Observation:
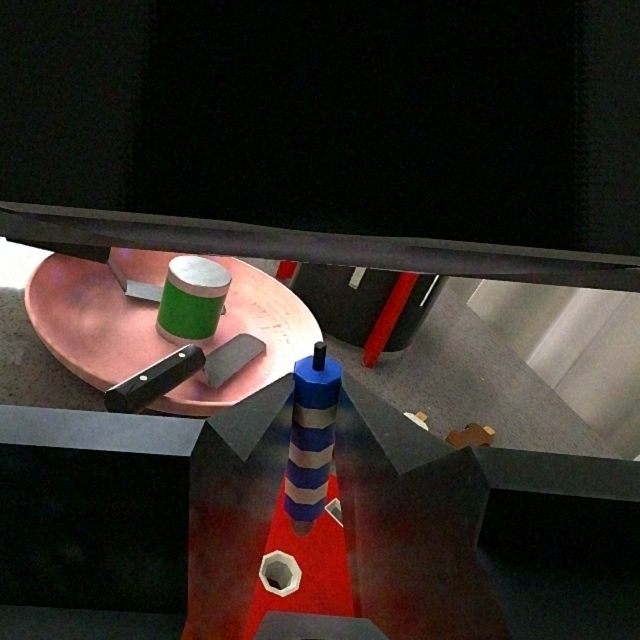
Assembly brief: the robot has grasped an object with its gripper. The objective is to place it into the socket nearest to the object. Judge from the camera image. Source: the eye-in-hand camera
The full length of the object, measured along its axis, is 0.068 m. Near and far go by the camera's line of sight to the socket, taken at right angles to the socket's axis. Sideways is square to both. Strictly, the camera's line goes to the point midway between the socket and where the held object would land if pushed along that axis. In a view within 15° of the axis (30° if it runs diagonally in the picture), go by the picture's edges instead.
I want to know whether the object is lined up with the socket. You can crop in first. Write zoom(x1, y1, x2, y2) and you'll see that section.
zoom(200, 430, 380, 610)
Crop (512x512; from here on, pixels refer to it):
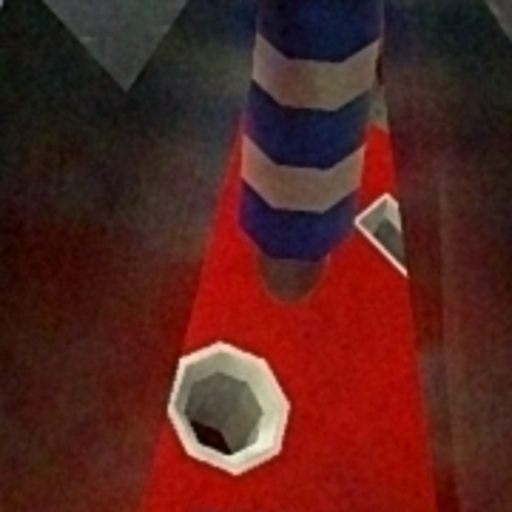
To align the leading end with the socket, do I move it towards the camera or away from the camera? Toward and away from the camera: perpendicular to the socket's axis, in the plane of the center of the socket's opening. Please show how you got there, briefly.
Leading end at (289, 281), socket at (228, 405)
Gap along the axis ≈ 19.9 mm
Pushed straight in, it lands at (232, 383)
Its miss has a component of 20.2 px away from the camera
Scale that way ≈ 7.99 px/mm
Offset = 20.2 / 7.99 = 2.5 mm
Final answer: towards
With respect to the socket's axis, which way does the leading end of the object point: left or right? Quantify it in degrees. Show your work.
Leading end at (289, 281)
30 mm back along its center line: (309, 83)
If it were straight, that would be at (391, 100)
The difference has a component of 79.3 px left
At about 10.31 px/mm, that's 79.3 / 10.31 = 7.7 mm
Its top leans asin(7.7 / 30) = 15° that way, so its leading end points right
Final answer: right, 15 deg
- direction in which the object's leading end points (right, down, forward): [-0.09, 0.87, 0.48]
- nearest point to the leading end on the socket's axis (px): (286, 303)
